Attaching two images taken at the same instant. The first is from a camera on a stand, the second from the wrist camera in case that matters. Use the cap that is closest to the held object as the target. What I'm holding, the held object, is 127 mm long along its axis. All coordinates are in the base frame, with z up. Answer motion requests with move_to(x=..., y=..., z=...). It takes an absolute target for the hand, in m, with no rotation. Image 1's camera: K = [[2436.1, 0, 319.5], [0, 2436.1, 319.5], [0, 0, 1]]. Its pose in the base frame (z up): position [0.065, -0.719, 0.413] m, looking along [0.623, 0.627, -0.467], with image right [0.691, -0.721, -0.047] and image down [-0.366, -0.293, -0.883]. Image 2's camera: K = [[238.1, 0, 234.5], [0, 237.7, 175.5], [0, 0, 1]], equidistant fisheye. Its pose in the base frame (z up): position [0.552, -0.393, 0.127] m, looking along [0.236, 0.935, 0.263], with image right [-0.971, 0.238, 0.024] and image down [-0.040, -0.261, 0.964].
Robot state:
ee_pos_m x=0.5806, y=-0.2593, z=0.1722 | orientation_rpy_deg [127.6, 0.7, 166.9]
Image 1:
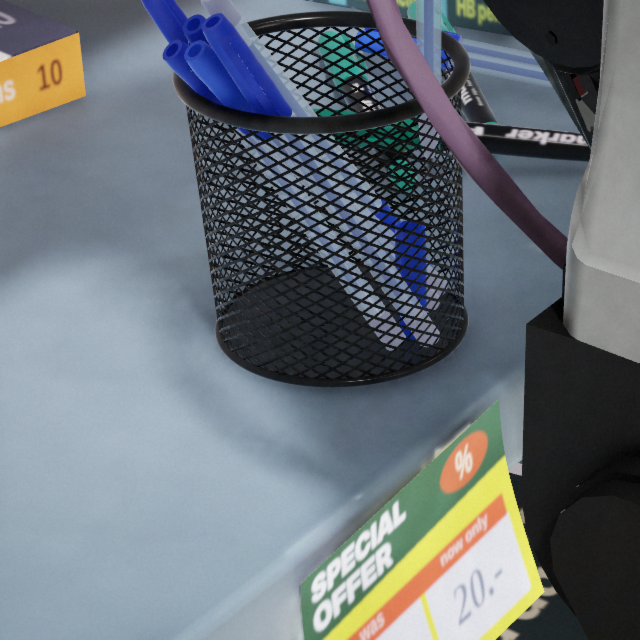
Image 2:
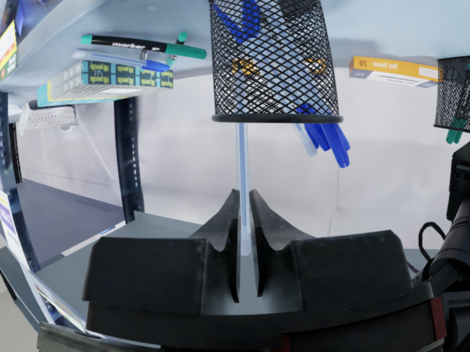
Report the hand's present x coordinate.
0.5806
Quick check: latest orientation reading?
[127.6, 0.7, 166.9]
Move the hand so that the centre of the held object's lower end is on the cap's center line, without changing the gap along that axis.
move_to(x=0.5733, y=-0.2571, z=0.1722)
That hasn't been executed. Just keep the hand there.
move_to(x=0.5806, y=-0.2593, z=0.1722)
